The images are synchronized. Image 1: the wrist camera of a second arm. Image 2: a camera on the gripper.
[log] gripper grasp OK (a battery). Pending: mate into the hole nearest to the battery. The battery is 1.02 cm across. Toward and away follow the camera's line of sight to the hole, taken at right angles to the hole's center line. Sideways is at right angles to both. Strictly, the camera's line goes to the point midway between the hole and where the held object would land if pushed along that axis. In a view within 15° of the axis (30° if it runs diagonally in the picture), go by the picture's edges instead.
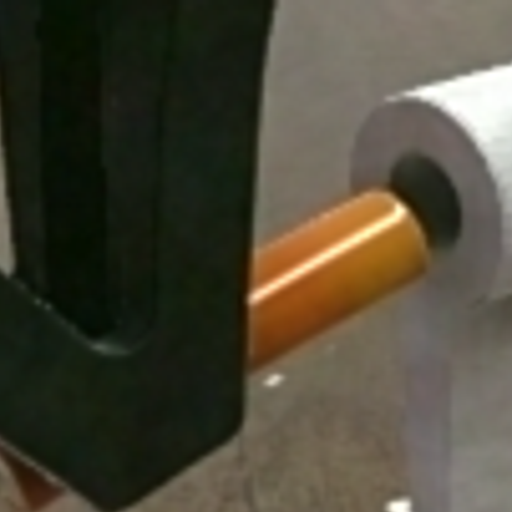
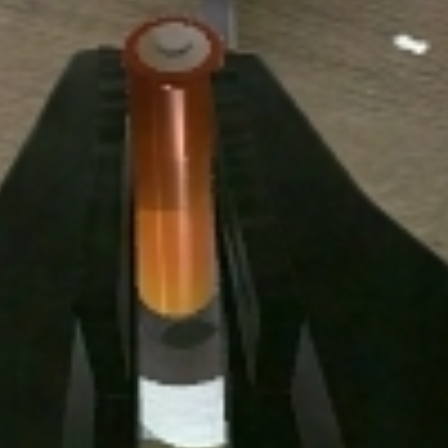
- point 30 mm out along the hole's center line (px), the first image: (150, 308)
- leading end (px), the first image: (399, 233)
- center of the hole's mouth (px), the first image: (423, 205)
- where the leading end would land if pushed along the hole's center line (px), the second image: (178, 296)
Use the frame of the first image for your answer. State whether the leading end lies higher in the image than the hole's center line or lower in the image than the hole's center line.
lower
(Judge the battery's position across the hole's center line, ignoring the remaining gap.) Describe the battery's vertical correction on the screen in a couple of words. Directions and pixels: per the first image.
Move it up
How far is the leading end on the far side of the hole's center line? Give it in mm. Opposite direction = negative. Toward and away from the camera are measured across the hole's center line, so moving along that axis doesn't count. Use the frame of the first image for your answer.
0
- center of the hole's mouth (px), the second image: (182, 308)
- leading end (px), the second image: (176, 286)
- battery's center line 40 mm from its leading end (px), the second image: (173, 71)
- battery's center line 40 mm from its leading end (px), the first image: (32, 452)
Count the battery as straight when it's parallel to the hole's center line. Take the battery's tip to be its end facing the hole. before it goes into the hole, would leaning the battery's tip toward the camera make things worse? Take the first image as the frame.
yes
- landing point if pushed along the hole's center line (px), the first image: (428, 223)
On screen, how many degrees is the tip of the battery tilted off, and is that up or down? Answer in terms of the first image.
8.3°, up
